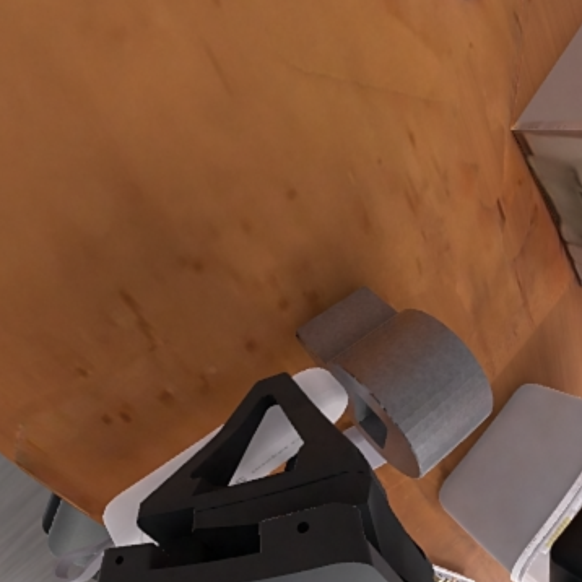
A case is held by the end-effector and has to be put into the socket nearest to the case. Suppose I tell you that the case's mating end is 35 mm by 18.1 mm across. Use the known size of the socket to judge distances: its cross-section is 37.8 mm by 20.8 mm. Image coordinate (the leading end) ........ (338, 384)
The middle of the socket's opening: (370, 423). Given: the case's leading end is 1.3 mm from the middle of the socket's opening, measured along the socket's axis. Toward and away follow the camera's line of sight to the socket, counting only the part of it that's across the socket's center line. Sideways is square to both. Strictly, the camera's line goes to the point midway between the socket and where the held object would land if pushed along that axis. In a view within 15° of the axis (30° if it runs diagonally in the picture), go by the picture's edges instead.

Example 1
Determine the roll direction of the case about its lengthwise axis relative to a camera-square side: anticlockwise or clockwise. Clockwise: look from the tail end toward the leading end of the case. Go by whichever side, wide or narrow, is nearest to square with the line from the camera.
Anticlockwise
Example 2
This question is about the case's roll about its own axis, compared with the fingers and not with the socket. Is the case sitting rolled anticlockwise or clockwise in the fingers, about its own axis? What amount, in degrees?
Clockwise, 29 degrees
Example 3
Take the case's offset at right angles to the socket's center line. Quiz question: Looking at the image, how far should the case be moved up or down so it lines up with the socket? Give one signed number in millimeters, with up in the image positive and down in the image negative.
-22 mm
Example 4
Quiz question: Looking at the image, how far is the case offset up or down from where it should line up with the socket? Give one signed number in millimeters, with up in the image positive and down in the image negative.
+22 mm
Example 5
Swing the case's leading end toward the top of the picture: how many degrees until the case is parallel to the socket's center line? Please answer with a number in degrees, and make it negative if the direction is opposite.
-1
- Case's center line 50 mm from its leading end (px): (244, 453)
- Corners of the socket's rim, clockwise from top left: (354, 389), (388, 427), (383, 451), (355, 419)
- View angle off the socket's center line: 77 degrees
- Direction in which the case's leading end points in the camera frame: [0.74, -0.49, 0.46]
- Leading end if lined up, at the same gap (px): (367, 425)
